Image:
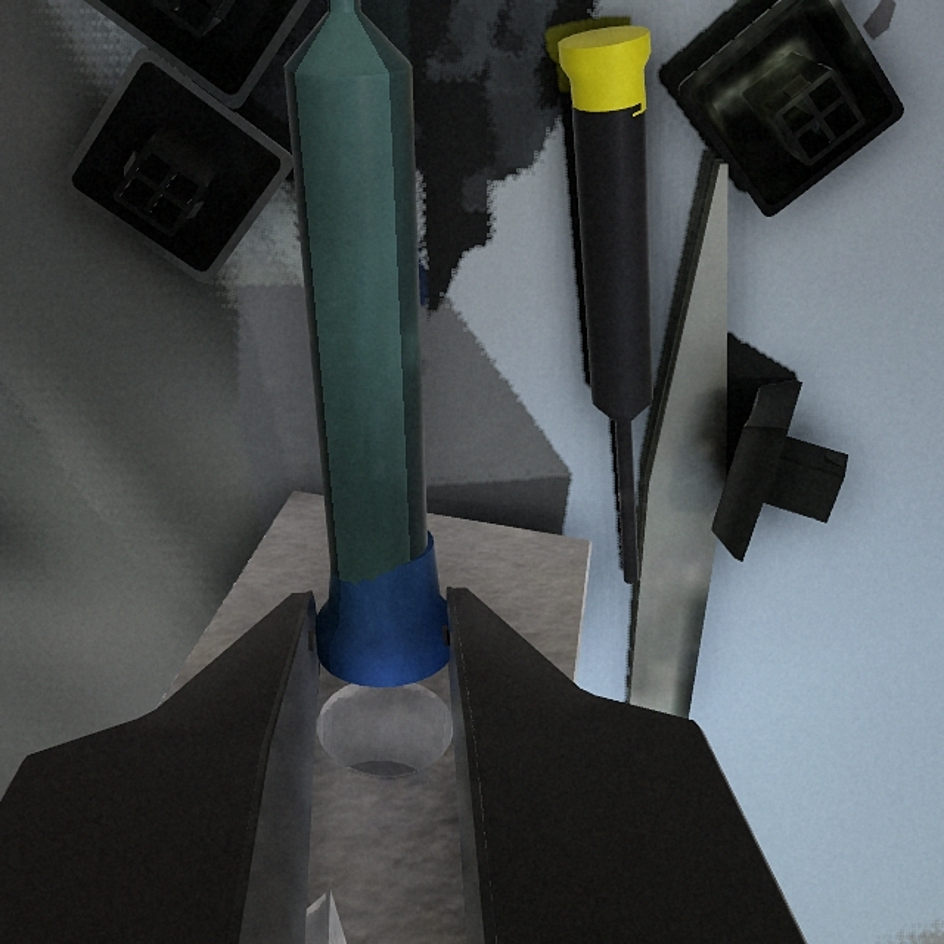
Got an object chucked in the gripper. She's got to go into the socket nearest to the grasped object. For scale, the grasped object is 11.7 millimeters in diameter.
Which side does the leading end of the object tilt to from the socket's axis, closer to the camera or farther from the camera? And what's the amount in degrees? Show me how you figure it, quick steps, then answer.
If it were straight, the object would be seen about 50° from end-on
It's seen about 51° from end-on
Its back end leans 51 - 50 = 1° farther from the camera, so its leading end points closer to the camera
So: 1° closer
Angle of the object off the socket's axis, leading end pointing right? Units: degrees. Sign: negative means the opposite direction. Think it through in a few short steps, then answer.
Leading end at (386, 650)
30 mm back along its center line: (367, 315)
If it were straight, that would be at (407, 318)
The difference has a component of 40.7 px left
At about 14.32 px/mm, that's 40.7 / 14.32 = 2.8 mm
Its back end leans asin(2.8 / 30) = 5° that way, so its leading end points right
So: +5
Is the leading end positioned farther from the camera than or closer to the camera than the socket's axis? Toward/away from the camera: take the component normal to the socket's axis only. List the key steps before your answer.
Leading end at (386, 650), socket at (385, 724)
Gap along the axis ≈ 10.1 mm
Pushed straight in, it lands at (380, 737)
Its miss has a component of 12.9 px closer to the camera
Scale that way ≈ 8.02 px/mm
Offset = 12.9 / 8.02 = 1.6 mm
So: closer
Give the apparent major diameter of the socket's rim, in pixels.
137
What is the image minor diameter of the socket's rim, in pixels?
99
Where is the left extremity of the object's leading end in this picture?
(317, 651)
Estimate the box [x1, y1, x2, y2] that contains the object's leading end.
[317, 607, 454, 697]
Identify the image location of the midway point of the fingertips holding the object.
(386, 615)
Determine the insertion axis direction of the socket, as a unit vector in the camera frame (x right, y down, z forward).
[-0.09, 0.86, 0.50]
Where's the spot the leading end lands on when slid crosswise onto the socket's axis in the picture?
(391, 638)
